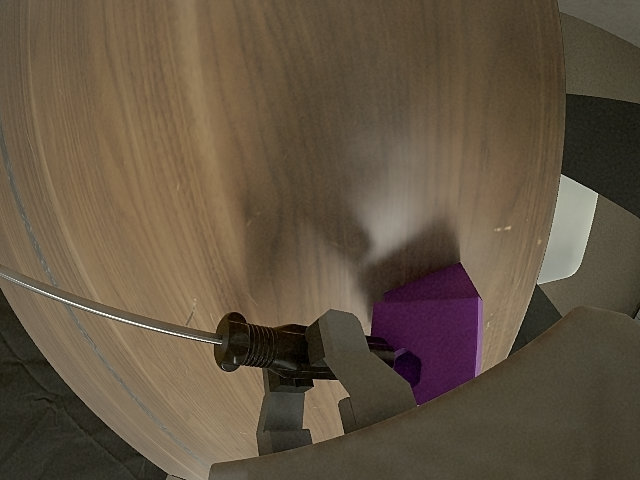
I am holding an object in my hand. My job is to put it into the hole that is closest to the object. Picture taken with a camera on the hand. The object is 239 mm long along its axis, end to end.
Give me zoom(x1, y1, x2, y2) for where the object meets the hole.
zoom(210, 230, 450, 470)
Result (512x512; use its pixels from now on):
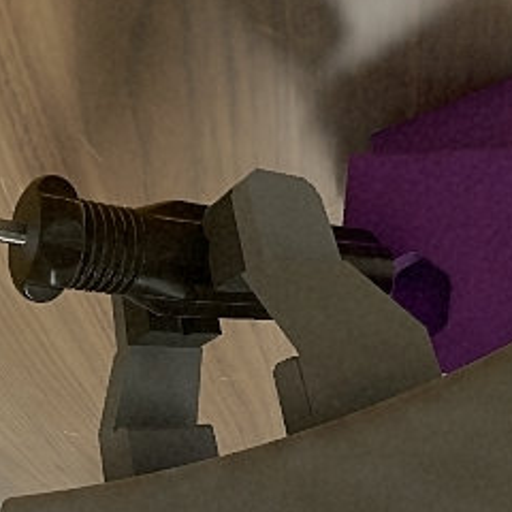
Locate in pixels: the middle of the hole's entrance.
[408, 299]
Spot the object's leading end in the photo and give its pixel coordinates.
[369, 274]
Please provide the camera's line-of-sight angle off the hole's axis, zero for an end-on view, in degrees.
24.7°
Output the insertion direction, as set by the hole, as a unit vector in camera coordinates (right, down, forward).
[0.65, 0.35, 0.67]
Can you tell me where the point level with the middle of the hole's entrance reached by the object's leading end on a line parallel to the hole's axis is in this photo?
[374, 274]
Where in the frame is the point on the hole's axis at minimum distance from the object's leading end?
[404, 299]
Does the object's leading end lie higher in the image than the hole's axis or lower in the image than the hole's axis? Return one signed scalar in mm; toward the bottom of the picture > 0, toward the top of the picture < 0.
-6
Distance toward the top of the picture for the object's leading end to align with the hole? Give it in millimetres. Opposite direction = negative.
-6
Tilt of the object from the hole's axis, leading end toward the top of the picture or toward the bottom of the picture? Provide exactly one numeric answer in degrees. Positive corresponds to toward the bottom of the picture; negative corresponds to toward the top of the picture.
+0.5
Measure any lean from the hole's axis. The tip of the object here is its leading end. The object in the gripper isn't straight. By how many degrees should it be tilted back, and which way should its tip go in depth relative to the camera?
12.0°, tip away from the camera
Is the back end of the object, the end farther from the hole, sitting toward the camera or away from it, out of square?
Away from it
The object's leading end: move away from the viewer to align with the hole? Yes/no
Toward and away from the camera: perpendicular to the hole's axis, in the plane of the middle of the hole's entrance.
no
